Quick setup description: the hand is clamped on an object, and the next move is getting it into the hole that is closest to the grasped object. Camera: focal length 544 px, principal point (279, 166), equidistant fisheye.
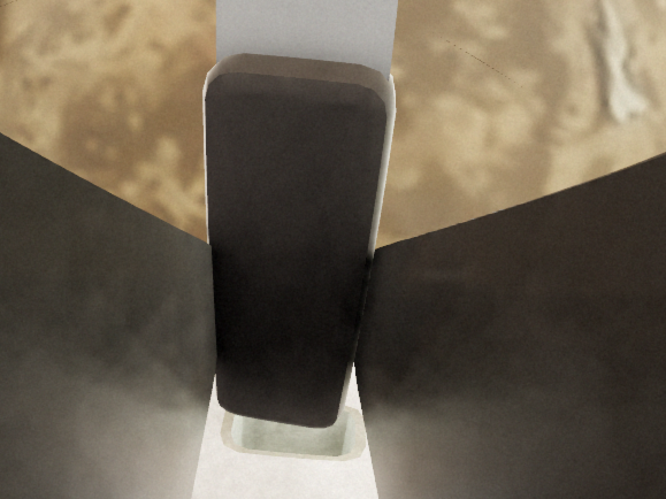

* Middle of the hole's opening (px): (294, 428)
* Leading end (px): (280, 402)
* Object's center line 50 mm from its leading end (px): (299, 109)
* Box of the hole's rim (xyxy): [230, 401, 355, 456]
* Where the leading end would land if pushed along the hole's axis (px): (278, 434)
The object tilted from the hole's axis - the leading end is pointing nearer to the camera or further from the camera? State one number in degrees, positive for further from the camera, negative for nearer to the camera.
10
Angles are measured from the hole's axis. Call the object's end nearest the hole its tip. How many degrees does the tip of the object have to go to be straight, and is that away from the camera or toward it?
10°, toward the camera
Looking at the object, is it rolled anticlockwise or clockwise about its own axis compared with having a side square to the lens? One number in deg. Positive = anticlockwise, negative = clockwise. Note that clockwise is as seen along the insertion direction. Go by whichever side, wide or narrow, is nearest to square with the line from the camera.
-7
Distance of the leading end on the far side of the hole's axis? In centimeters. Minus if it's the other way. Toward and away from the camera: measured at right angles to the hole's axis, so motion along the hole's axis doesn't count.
-0.19
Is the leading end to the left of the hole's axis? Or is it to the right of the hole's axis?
Left
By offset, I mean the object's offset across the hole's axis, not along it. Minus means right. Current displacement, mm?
2.6 mm
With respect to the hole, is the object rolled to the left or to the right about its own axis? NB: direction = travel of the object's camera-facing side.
Left
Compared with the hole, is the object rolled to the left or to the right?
Left
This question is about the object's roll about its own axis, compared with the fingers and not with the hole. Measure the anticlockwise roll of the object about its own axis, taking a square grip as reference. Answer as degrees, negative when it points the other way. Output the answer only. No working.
-10
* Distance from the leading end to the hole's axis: 0.32 cm
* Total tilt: 10°
